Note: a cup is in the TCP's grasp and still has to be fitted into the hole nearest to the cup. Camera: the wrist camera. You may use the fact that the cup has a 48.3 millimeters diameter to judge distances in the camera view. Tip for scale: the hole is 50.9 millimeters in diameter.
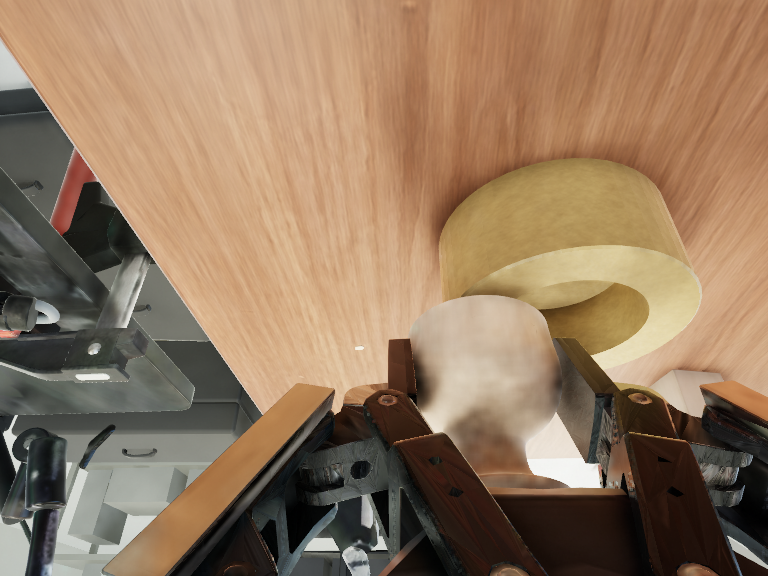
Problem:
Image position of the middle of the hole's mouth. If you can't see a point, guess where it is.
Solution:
[566, 325]

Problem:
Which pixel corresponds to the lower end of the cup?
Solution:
[476, 336]

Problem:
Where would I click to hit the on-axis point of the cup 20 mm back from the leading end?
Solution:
[483, 390]

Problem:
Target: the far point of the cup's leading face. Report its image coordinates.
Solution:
[486, 369]

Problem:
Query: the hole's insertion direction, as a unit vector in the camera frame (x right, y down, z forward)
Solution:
[0.01, -0.81, 0.58]

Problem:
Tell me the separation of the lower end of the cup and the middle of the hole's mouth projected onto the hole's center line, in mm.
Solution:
2.5

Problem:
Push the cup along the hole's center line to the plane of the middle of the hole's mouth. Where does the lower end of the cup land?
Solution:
[475, 330]

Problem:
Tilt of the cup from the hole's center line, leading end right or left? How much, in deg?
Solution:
1 deg left

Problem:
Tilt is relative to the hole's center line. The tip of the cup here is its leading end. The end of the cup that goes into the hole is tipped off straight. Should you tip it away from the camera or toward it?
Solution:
toward

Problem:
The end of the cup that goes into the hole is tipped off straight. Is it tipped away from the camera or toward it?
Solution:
away

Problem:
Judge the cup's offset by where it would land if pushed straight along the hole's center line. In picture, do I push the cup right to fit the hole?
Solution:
Yes

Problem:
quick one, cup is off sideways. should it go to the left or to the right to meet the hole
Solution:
to the right
